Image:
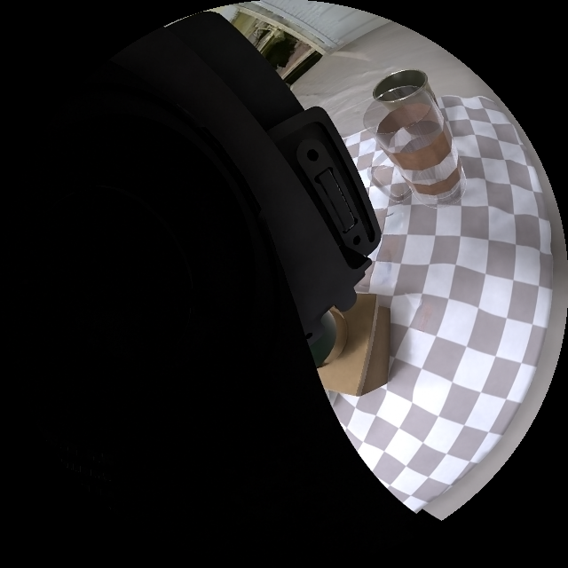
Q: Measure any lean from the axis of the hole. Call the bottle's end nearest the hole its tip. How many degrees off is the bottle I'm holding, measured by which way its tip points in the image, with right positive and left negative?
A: 6°

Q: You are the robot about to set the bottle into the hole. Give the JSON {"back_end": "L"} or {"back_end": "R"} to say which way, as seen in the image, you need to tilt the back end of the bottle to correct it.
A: {"back_end": "R"}

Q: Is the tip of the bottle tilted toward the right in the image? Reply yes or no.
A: yes

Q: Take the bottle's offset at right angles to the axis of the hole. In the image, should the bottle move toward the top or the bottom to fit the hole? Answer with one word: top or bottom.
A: top

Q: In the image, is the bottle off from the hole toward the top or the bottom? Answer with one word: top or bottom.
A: bottom

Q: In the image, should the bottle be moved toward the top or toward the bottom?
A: Top

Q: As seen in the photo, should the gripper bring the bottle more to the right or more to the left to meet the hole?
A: It should bring it more to the right.

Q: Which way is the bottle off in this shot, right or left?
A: It's off to the left.

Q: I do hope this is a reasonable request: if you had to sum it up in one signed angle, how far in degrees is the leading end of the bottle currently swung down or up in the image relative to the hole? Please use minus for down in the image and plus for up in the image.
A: -9°
